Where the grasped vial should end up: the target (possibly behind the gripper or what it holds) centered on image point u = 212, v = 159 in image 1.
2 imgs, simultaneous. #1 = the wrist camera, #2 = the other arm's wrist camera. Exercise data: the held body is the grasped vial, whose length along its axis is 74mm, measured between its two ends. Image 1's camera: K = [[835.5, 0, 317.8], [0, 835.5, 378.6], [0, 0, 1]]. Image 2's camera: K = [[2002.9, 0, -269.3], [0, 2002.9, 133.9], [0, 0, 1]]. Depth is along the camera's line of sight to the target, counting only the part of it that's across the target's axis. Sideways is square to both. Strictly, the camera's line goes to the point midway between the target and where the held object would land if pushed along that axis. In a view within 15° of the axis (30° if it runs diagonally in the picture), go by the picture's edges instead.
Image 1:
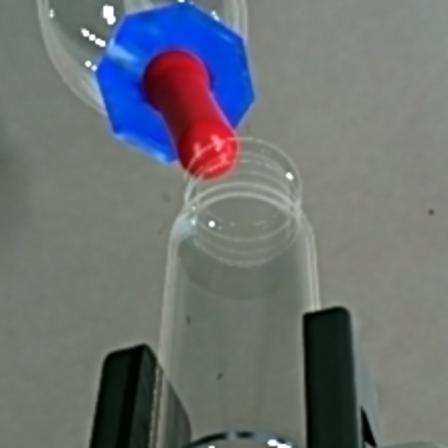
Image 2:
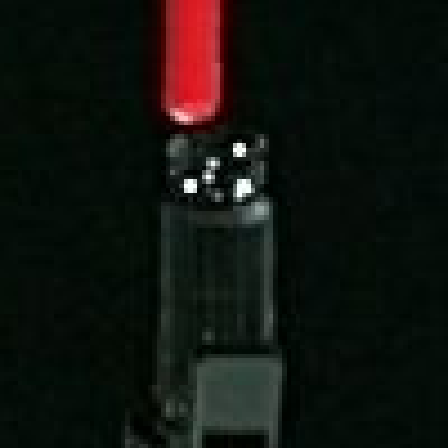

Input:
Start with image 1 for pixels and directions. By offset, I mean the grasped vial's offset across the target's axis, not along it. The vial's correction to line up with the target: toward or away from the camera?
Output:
Toward
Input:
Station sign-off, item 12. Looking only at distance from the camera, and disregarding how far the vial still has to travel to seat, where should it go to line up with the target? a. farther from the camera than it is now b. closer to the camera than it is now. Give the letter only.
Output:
b
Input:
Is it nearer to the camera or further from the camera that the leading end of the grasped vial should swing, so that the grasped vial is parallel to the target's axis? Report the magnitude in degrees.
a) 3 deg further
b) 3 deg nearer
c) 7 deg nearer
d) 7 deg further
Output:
a
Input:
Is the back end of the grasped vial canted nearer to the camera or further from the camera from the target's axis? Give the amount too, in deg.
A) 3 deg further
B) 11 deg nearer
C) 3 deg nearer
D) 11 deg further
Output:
A
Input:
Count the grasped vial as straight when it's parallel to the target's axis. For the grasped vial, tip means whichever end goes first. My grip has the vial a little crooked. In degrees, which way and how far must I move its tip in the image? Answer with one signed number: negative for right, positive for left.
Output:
16°
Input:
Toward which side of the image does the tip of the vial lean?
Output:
Right
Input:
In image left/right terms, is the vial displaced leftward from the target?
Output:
No
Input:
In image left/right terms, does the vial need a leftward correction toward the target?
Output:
Yes
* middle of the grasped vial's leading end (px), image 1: [243, 186]
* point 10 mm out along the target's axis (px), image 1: [223, 181]
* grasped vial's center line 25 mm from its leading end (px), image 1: [242, 269]
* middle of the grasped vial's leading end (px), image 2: [216, 140]
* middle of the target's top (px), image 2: [191, 120]
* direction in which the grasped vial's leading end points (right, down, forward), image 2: [-0.08, -0.95, -0.31]
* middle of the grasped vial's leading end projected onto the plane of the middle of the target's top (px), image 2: [216, 121]
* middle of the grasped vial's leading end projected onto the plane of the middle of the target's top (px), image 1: [237, 176]
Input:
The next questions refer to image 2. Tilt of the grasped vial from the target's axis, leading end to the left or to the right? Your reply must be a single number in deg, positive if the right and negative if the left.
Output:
-1
